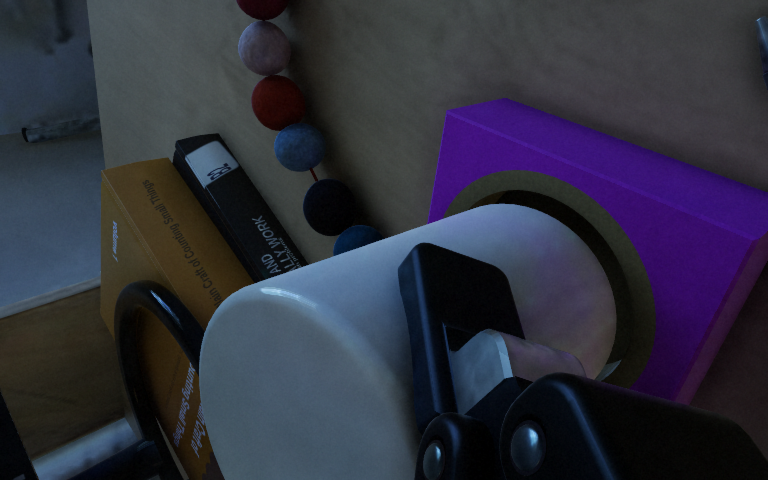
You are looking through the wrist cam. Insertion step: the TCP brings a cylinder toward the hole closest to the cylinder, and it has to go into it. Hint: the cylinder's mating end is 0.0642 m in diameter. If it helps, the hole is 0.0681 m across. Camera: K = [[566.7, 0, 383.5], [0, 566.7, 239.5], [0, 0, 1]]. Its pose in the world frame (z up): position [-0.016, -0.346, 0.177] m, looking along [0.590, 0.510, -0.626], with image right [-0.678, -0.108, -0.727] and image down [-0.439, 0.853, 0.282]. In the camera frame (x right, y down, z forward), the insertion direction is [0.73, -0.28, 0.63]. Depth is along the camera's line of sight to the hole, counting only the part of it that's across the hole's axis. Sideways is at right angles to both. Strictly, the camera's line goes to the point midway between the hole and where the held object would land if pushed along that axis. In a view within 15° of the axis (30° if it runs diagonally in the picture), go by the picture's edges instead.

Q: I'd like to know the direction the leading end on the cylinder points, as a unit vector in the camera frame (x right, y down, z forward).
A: [0.62, -0.23, 0.75]
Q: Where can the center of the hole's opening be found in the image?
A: x=528, y=292
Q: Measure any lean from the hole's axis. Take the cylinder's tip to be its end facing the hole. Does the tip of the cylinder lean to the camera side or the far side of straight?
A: It leans to the far side, by 9.7°.
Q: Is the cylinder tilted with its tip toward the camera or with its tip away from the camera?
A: It's tilted 9.7° with its tip away from the camera.
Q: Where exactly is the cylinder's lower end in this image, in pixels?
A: x=513, y=301
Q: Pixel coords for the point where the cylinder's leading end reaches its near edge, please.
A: x=595, y=251
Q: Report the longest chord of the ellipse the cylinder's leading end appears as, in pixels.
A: 207 px
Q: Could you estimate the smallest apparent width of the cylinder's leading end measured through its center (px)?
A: 170 px
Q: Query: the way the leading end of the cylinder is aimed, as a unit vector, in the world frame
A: [0.13, 0.12, -0.98]
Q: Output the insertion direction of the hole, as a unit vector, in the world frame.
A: [0.00, 0.00, -1.00]
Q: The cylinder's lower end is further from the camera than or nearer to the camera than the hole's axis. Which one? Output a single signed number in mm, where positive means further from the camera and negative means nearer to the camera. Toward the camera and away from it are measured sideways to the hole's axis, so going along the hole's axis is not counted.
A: -0.1
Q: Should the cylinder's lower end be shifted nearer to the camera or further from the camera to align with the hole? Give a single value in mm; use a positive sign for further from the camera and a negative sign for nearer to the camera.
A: 0.1
